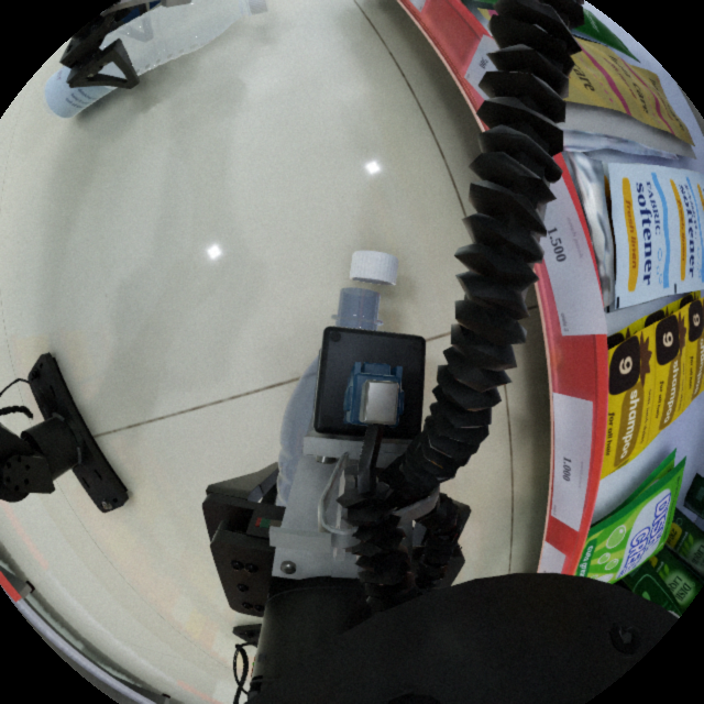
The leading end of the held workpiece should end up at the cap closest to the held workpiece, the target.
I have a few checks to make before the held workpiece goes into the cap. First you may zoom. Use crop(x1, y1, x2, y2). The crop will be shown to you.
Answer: crop(300, 230, 420, 350)
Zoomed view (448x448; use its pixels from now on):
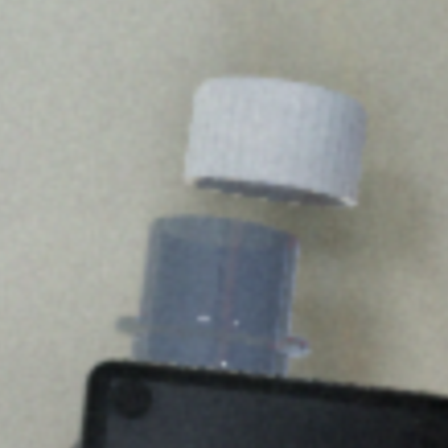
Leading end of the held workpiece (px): (224, 233)
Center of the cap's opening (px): (269, 192)
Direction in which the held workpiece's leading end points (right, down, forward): [0.12, -0.99, 0.00]
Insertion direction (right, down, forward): [0.14, -0.98, -0.15]
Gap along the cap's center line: 8.7 mm
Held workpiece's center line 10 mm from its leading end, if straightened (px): (215, 293)
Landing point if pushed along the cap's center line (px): (231, 182)
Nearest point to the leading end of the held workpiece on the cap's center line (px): (262, 241)

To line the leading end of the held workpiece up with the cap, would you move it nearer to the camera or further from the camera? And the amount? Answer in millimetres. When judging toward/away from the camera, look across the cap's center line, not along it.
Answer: Unclear from this view: probably between 4.0 mm nearer and 25.0 mm further. I'd look again from closer, or from another side.

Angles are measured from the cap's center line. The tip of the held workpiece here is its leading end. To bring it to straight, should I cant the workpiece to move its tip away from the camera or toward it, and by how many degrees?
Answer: Tip toward the camera, 8.6°

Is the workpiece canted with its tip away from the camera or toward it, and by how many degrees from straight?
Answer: Tip away from the camera, 8.6°

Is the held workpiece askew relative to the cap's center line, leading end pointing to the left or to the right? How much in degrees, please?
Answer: Left, 1.3 degrees
